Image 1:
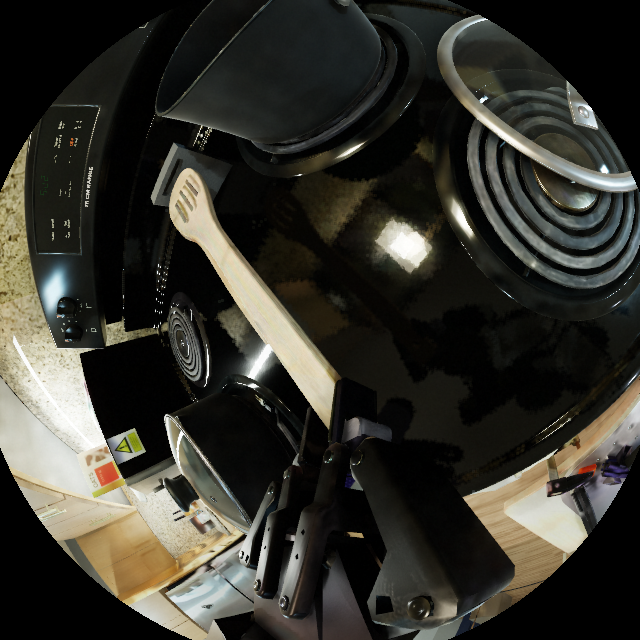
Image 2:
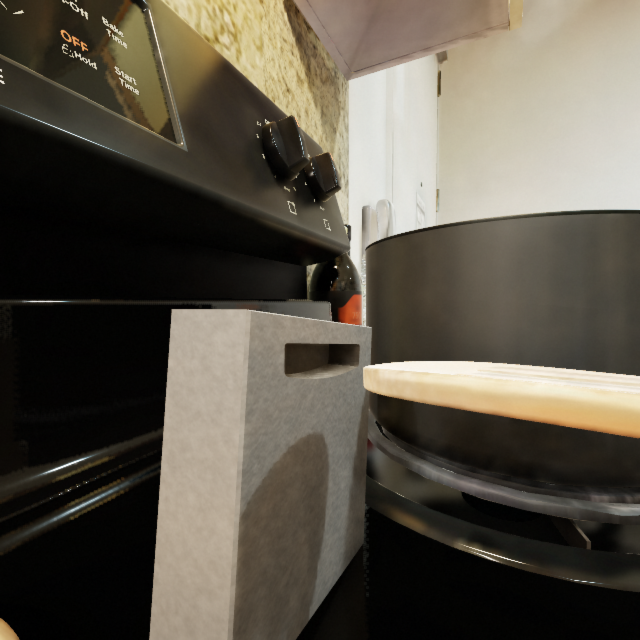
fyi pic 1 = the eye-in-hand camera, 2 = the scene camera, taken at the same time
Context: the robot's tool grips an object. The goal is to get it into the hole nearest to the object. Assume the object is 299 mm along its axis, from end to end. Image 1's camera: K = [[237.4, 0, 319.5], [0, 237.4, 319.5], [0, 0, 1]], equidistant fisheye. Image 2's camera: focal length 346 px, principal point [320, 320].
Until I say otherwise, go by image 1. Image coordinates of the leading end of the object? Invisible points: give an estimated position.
[176, 184]
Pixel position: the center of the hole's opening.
[173, 177]
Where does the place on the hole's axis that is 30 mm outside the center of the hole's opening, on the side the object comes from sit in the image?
[179, 187]
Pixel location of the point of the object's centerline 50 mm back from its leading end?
[188, 202]
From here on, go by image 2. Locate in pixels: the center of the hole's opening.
[329, 360]
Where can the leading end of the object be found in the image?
[370, 374]
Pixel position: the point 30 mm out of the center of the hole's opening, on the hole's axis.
[439, 369]
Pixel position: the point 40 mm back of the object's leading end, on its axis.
[554, 389]
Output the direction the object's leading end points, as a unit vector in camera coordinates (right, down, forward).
[-0.88, 0.00, 0.47]
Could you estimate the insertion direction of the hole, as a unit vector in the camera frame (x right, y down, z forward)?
[-0.88, -0.02, 0.47]
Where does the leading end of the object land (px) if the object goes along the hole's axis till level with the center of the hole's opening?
[325, 370]
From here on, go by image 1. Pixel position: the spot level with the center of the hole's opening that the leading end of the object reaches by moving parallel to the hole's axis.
[174, 179]
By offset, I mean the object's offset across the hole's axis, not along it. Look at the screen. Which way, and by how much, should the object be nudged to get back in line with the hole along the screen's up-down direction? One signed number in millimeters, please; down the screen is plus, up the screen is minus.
-3.5 mm
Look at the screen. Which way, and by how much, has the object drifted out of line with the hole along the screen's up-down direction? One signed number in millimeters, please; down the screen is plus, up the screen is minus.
+3.5 mm
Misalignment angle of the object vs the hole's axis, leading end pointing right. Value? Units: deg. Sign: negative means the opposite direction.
1
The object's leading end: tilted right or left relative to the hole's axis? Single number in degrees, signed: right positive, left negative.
1
